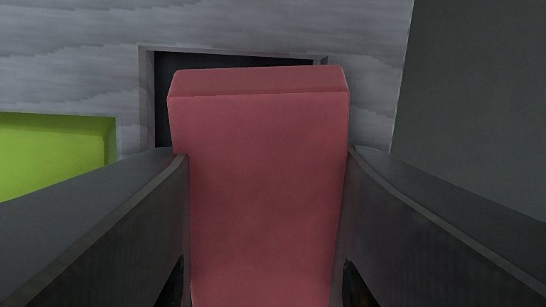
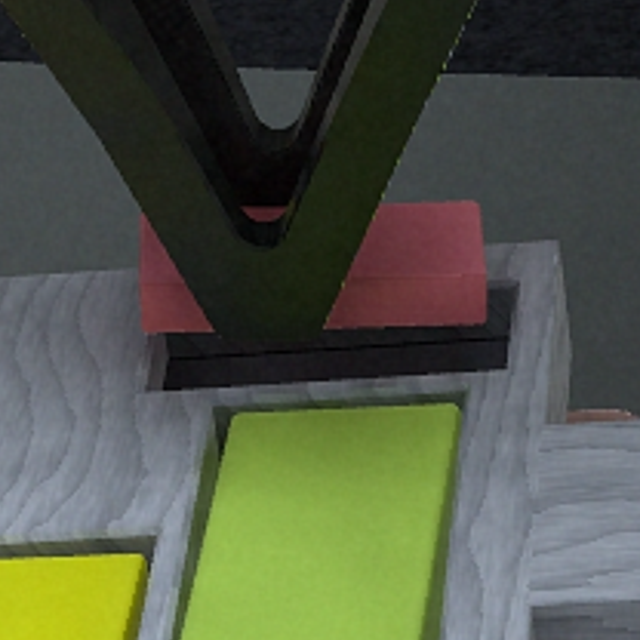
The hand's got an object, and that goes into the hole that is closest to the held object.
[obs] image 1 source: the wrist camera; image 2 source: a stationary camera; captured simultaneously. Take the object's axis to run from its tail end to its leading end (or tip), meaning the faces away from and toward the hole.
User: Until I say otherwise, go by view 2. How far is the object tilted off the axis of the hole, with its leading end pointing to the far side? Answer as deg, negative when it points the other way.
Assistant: 1

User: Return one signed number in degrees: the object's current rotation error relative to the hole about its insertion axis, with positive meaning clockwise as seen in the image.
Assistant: -6

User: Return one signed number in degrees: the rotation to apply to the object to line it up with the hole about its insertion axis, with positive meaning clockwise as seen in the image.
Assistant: 6

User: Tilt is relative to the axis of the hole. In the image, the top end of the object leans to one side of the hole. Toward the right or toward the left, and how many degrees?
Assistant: Toward the right, 6°

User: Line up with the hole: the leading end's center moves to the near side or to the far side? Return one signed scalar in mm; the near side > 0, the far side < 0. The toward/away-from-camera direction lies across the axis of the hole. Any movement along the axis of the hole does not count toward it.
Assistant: 5.2

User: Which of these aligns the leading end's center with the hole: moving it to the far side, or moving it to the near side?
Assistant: Near side

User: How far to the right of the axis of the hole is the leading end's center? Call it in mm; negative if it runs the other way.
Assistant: -1.5

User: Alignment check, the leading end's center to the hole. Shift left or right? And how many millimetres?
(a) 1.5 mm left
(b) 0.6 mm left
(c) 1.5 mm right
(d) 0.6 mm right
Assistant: c
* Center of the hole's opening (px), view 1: (226, 218)
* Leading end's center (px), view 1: (264, 219)
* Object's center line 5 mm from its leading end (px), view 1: (265, 243)
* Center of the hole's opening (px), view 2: (329, 335)
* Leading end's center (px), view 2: (312, 292)
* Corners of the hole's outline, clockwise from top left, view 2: (157, 303), (516, 279), (508, 368), (139, 391)
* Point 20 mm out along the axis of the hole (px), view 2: (311, 196)
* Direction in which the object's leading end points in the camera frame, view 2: [0.05, 0.86, 0.52]
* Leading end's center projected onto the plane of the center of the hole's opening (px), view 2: (315, 316)
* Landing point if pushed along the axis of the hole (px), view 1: (264, 206)

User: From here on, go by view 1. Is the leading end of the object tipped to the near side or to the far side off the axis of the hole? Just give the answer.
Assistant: Near side

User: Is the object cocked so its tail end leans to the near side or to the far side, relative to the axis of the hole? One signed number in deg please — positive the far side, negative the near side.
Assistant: 6

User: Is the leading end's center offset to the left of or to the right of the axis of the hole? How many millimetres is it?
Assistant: 5.1 mm right

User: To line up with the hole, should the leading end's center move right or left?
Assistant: Left

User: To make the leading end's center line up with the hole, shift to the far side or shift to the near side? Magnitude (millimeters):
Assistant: 2.0 mm to the far side

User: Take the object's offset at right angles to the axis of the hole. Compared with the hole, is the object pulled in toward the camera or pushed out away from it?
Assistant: Pulled in
